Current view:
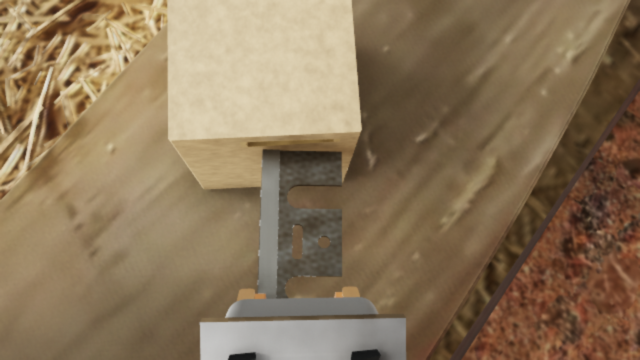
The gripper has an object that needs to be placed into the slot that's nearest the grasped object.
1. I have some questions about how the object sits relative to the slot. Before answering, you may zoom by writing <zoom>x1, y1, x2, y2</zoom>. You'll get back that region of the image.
<zoom>200, 70, 440, 310</zoom>
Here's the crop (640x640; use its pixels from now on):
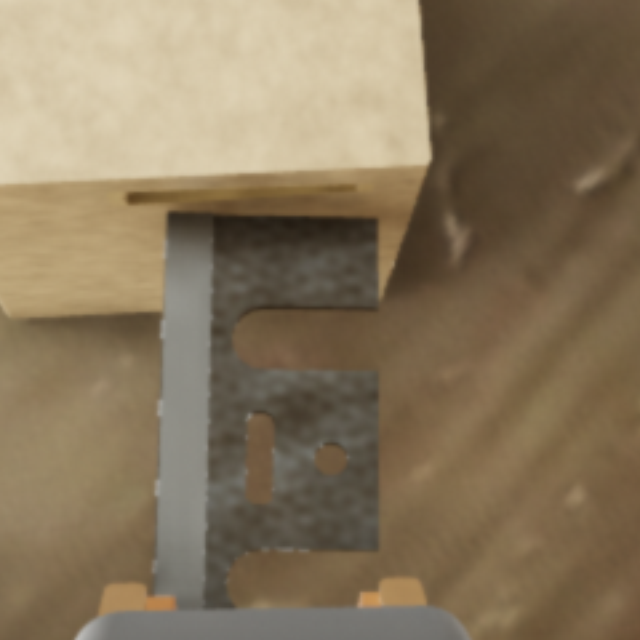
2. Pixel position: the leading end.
(271, 217)
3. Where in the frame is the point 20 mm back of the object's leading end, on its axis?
(269, 385)
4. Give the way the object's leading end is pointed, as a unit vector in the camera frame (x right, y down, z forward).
[0.01, -0.96, 0.27]
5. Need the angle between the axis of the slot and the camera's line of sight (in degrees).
74
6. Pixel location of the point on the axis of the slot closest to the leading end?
(241, 213)
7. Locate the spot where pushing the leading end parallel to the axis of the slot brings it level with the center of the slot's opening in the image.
(270, 197)
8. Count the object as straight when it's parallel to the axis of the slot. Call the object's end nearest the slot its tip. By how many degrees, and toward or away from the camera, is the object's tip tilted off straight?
3 degrees, away from the camera.
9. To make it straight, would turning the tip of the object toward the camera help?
Yes
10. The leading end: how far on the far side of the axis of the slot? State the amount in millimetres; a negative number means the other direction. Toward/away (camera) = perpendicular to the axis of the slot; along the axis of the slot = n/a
2.1
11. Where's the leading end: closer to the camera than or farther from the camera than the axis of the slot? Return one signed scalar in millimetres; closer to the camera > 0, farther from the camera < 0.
-2.1
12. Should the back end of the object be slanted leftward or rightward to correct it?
It should be slanted rightward.
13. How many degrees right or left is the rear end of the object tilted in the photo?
4° left.
